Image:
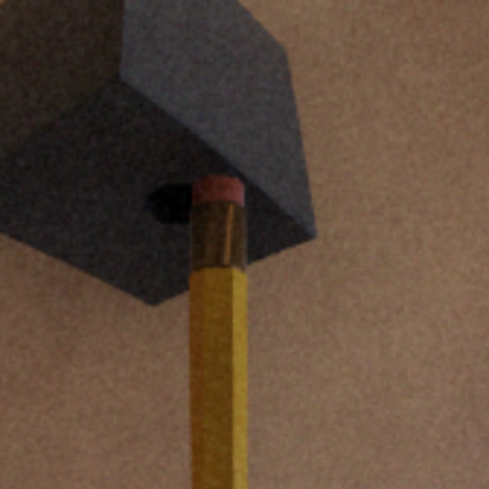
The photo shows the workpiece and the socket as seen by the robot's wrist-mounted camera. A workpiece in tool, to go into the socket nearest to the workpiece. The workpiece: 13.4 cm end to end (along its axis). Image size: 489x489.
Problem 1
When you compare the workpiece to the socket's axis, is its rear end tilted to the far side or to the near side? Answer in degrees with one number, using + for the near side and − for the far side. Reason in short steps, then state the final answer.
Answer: If it were straight, the workpiece would be seen about 48° from end-on
It's seen about 68° from end-on
Its rear end leans 68 - 48 = 20° to the far side, so its leading end points to the near side
Final answer: -20

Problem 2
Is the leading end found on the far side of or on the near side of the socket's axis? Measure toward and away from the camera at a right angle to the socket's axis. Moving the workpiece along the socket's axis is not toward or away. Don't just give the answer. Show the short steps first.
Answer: Leading end at [217, 183], socket at [180, 204]
Gap along the axis ≈ 4.2 mm
Pushed straight in, it lands at [216, 163]
Its miss has a component of 38.8 px to the near side
Scale that way ≈ 4.17 px/mm
Offset = 38.8 / 4.17 = 9.3 mm
Final answer: Near side

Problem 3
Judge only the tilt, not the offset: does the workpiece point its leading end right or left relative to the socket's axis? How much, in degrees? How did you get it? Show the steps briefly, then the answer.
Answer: Leading end at [217, 183]
30 mm back along its center line: [218, 384]
If it were straight, that would be at [230, 363]
The difference has a component of 11.5 px left
At about 7.8 px/mm, that's 11.5 / 7.8 = 1.5 mm
Its rear end leans asin(1.5 / 30) = 3° that way, so its leading end points right
Final answer: 3 deg right
